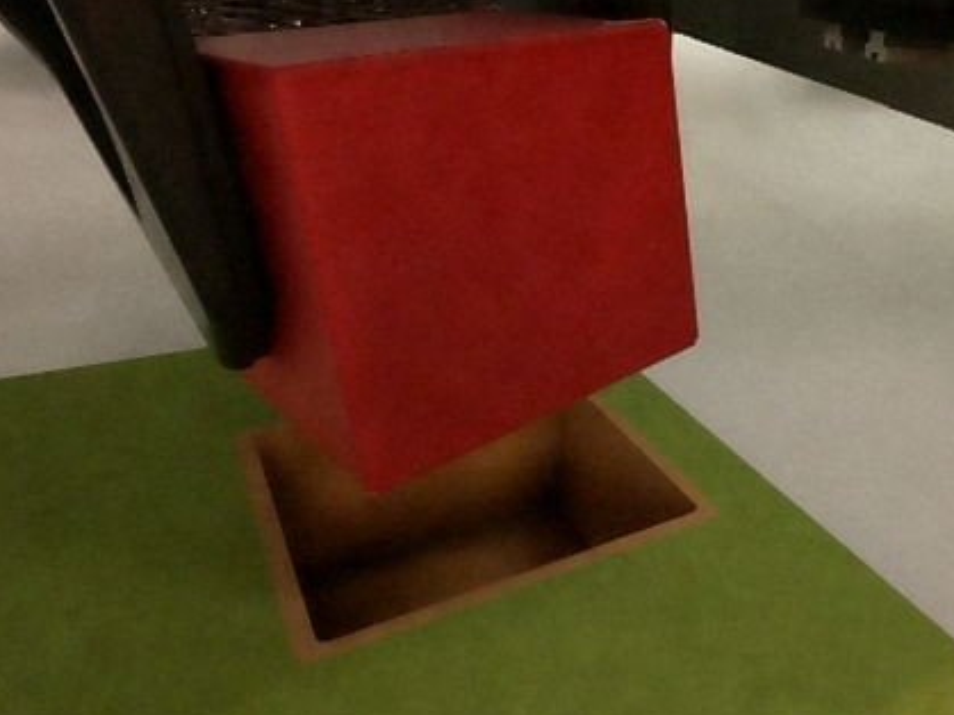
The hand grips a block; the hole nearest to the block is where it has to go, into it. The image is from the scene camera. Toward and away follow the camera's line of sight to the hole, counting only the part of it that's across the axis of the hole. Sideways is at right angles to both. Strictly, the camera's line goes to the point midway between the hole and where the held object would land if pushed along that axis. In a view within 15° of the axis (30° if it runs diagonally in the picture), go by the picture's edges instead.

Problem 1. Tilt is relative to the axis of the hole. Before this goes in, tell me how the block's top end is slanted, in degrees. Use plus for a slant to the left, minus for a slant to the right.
+9°

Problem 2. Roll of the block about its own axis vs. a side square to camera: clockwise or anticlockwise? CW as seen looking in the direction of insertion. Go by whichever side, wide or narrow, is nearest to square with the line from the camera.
Anticlockwise

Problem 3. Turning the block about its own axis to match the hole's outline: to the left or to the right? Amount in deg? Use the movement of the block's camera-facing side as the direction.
Left, 10 degrees

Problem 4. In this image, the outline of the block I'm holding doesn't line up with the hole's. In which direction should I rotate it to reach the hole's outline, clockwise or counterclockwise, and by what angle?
Clockwise, 10°.
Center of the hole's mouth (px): (471, 471)
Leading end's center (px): (469, 359)
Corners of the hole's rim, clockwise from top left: (252, 435), (560, 370), (701, 509), (317, 645)
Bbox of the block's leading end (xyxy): [230, 272, 703, 505]
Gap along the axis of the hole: 11.1 mm
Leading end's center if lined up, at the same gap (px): (471, 359)
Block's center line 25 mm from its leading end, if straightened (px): (470, 75)
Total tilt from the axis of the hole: 9 degrees
